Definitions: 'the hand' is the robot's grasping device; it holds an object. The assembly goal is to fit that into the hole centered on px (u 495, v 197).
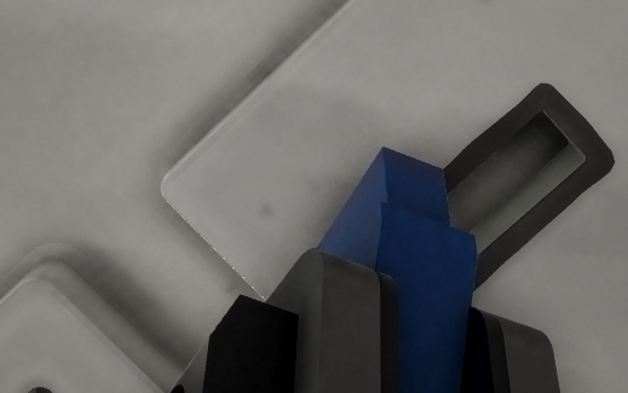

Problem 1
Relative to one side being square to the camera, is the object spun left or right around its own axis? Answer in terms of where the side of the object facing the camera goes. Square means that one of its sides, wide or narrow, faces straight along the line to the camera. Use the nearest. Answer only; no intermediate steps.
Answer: Right

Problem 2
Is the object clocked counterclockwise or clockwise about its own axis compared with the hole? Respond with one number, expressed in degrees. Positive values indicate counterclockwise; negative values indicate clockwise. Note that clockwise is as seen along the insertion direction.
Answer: 21

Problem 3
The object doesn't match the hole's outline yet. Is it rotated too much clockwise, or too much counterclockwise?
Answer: It's rotated too much counterclockwise.
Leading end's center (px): (368, 223)

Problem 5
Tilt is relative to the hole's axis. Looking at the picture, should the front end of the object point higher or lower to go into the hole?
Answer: lower

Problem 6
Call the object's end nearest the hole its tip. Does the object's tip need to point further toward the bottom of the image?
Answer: Yes

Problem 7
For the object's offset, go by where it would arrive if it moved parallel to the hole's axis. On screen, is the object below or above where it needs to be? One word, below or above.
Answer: below

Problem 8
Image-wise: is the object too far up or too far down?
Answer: Too far down
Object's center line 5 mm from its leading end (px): (370, 259)
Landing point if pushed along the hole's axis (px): (367, 208)
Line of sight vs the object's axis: 43°
